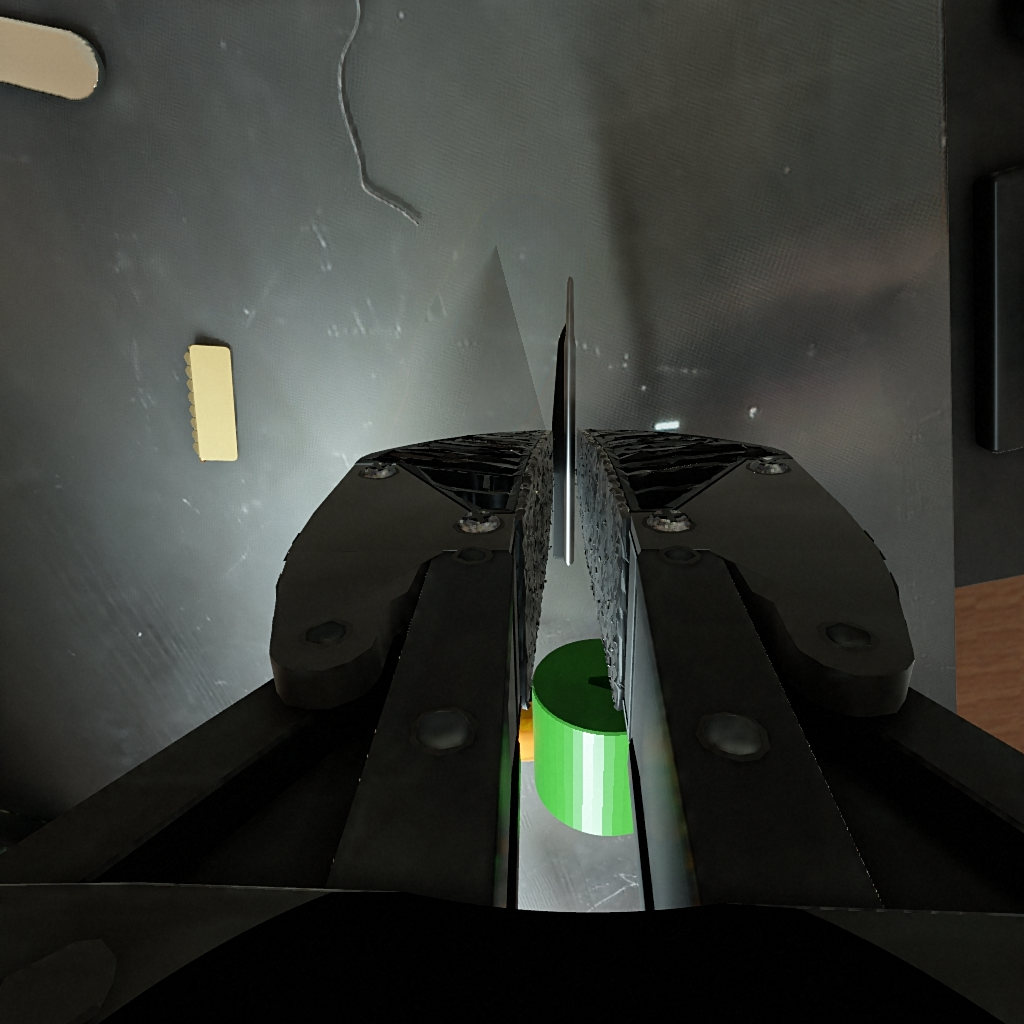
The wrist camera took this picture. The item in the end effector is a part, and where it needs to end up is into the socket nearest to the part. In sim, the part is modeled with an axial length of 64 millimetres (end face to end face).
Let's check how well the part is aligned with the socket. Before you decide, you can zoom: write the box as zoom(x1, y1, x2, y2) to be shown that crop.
zoom(410, 420, 730, 740)
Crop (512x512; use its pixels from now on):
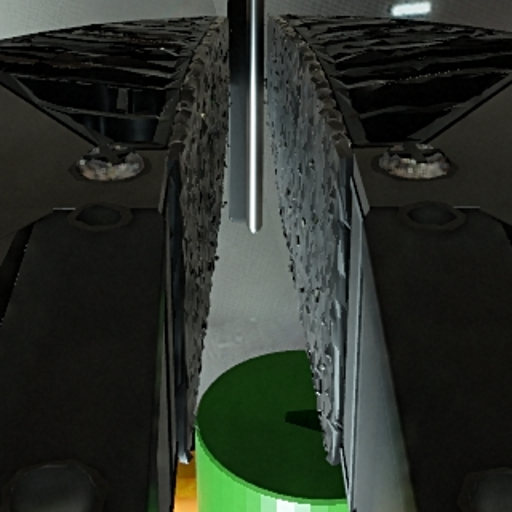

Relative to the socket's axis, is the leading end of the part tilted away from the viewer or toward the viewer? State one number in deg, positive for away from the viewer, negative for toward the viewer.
+2

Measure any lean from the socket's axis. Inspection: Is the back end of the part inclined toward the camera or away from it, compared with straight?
The back end is inclined 2° toward the camera.

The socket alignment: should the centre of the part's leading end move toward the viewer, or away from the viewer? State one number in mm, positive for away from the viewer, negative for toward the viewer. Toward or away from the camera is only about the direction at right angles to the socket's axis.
-7

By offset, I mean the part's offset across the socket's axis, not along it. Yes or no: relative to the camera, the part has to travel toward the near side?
Yes

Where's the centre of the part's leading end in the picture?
(245, 229)

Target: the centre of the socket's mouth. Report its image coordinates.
(312, 417)

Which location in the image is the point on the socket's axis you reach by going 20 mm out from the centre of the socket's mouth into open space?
(315, 304)

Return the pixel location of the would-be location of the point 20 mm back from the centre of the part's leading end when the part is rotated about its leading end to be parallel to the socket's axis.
(245, 102)

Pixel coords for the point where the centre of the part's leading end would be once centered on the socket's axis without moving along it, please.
(316, 255)
